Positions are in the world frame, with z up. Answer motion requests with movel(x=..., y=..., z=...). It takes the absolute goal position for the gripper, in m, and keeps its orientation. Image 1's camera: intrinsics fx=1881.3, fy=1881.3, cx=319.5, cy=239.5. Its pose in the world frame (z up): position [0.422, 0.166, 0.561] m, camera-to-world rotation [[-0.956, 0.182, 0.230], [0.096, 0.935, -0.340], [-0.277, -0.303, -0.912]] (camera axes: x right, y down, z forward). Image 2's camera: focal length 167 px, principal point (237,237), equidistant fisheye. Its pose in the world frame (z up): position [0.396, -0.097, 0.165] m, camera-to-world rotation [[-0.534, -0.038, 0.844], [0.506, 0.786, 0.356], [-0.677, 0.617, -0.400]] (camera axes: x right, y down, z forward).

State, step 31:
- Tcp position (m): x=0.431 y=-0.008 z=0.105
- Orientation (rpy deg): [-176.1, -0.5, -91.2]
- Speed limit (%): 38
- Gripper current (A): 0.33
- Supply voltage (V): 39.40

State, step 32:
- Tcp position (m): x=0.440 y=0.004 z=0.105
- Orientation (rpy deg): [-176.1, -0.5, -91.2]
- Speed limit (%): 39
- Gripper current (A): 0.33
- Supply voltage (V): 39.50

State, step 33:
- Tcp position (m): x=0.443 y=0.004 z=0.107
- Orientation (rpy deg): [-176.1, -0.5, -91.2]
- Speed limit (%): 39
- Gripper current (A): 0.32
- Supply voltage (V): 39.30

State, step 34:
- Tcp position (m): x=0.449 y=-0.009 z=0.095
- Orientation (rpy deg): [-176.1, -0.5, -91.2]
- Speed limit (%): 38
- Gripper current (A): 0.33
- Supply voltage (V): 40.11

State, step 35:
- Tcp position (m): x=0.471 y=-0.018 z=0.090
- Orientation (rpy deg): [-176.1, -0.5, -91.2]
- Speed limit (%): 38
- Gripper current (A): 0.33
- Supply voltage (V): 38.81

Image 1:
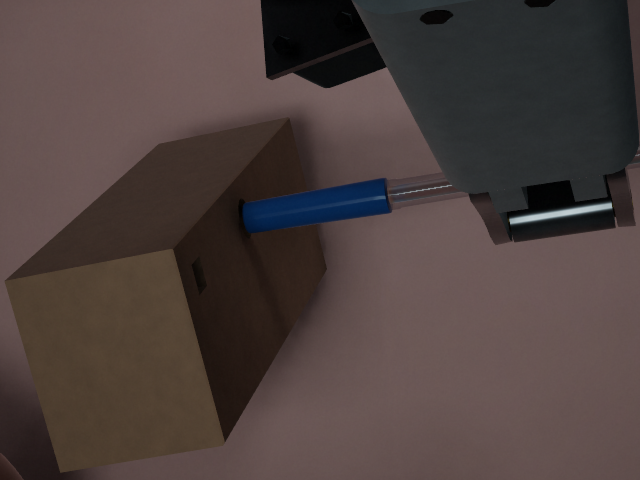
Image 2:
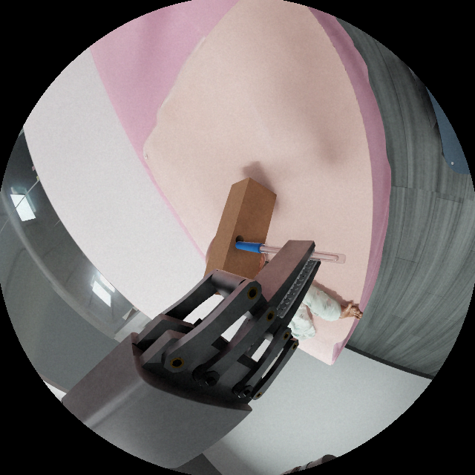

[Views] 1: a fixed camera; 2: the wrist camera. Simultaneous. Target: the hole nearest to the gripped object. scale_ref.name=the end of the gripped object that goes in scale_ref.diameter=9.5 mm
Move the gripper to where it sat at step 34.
movel(x=0.449, y=-0.009, z=0.095)
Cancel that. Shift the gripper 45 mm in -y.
movel(x=0.471, y=-0.063, z=0.090)
